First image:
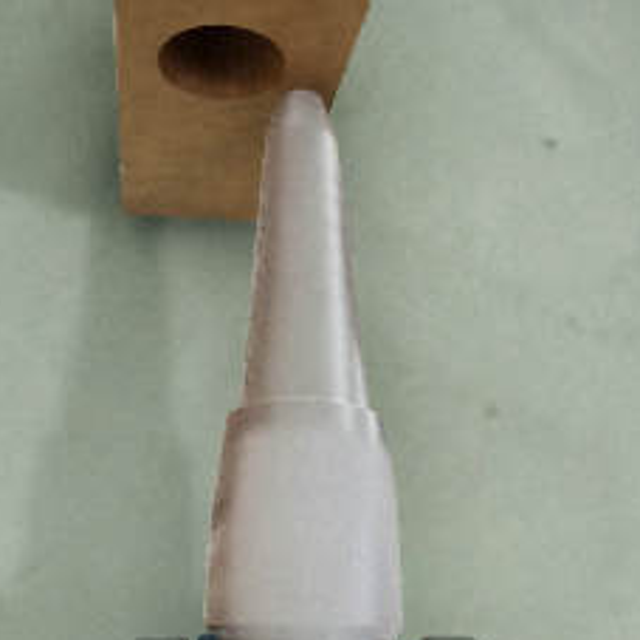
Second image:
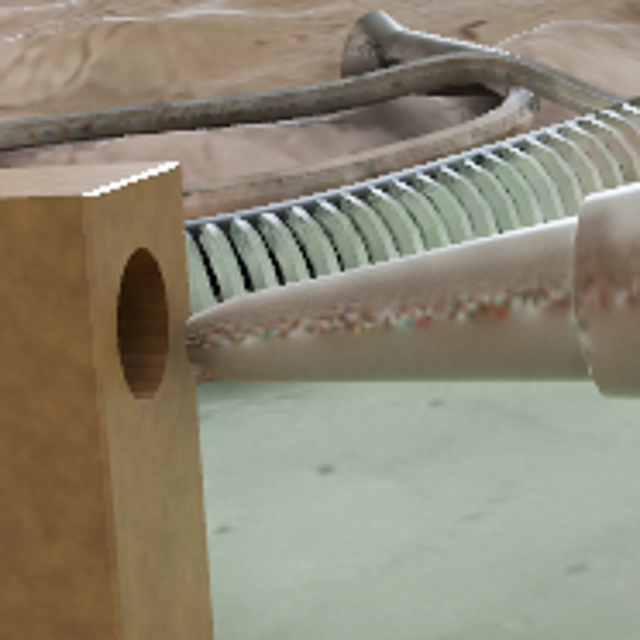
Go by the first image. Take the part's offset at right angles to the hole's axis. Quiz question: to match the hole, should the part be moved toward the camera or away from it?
Toward it
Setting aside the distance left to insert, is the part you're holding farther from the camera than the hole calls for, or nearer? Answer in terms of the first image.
Farther
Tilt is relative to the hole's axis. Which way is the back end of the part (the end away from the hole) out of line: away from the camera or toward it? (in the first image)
Toward it
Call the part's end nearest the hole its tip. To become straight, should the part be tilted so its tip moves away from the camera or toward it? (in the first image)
It should be tilted so its tip moves toward the camera.
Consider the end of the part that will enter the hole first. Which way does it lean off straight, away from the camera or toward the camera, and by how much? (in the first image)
Away from the camera, 6°
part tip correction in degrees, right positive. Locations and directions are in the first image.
-2
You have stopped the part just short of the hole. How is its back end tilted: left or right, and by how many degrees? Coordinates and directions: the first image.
Left, 2°
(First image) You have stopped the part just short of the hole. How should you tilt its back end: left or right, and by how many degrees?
Right, 2°
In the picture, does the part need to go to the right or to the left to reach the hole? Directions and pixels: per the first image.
It needs to go to the left.
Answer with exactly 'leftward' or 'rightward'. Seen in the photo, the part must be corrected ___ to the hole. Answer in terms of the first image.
leftward
